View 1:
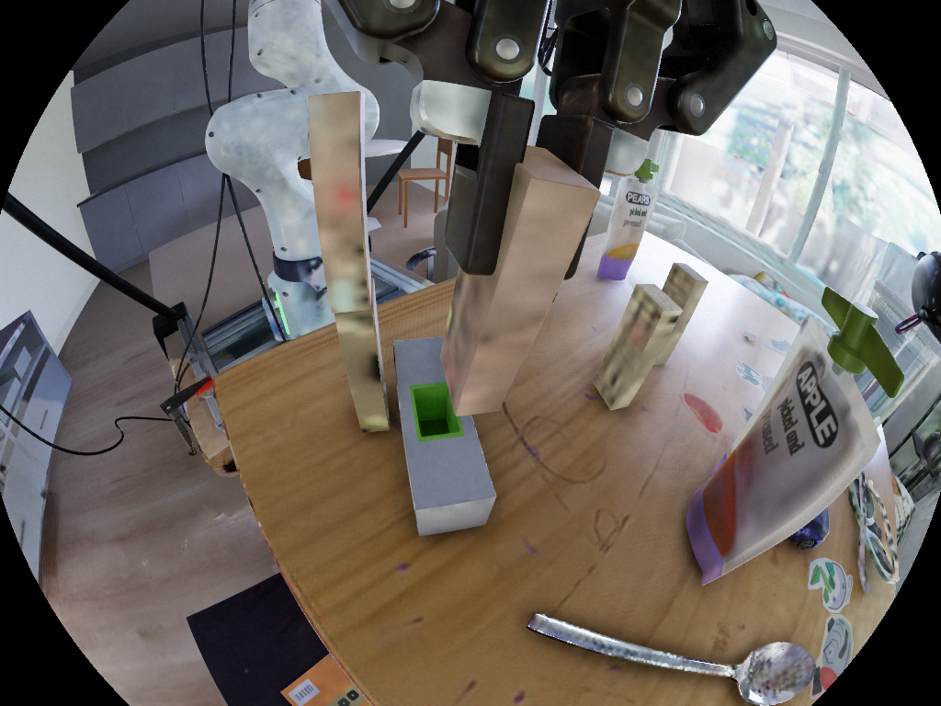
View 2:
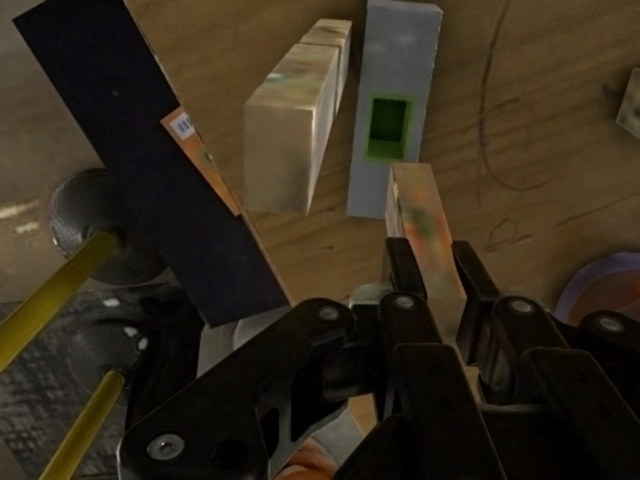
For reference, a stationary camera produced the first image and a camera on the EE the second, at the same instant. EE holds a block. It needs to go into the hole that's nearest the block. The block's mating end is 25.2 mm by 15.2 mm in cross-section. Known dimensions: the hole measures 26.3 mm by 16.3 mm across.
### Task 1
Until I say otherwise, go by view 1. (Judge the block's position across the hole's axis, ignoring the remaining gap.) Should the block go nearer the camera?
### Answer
No
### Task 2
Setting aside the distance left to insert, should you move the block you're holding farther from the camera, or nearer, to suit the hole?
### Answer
Farther
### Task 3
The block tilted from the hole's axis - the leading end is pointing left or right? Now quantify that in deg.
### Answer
left, 6 degrees
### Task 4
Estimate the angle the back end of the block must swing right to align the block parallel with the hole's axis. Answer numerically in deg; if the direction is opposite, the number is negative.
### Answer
-6
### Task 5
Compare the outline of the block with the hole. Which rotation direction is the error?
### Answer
Counterclockwise
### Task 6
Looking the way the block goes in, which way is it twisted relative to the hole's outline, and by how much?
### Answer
Counterclockwise, 2°
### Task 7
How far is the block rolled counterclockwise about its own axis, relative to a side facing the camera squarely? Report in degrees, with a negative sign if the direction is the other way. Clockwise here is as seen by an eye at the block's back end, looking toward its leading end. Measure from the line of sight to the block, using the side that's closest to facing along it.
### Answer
29
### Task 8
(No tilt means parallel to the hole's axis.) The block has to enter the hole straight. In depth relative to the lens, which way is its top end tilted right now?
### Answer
Toward the lens
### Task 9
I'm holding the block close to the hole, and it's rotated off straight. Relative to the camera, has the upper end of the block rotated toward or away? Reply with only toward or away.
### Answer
toward
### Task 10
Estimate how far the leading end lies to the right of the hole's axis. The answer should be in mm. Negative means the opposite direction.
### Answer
11.7
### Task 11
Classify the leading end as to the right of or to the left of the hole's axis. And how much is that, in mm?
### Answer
right, 11.7 mm
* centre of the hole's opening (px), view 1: x=435, y=409
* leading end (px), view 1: x=468, y=382
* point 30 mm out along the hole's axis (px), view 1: x=436, y=358
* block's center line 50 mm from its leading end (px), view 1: x=508, y=259
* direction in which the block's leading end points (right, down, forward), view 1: [-0.19, 0.64, 0.74]
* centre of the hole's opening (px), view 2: x=388, y=129
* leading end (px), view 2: x=406, y=189
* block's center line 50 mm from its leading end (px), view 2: x=421, y=272
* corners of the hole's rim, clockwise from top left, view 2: x=373, y=97, x=411, y=101, x=403, y=159, x=366, y=156
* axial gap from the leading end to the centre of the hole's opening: 30.7 mm
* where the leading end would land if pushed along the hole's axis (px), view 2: x=403, y=162
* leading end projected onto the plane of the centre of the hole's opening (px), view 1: x=461, y=434
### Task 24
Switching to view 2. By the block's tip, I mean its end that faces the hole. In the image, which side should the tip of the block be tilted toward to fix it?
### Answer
Right
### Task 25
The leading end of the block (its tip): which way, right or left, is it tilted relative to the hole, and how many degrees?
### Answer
Left, 2°
